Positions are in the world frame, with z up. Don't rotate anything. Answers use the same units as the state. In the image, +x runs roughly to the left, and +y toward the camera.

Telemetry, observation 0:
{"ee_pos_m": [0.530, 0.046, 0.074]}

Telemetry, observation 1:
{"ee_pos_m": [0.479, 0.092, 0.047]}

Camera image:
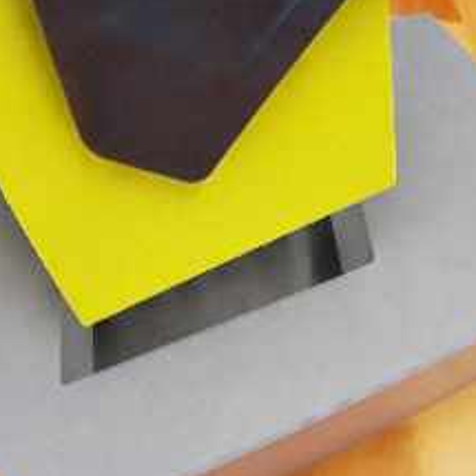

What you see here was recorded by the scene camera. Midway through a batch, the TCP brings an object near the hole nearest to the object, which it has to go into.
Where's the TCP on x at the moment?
0.479 m
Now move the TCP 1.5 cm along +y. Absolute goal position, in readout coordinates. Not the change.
[0.479, 0.107, 0.047]
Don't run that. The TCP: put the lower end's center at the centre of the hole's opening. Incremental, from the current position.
[0.003, 0.001, -0.006]
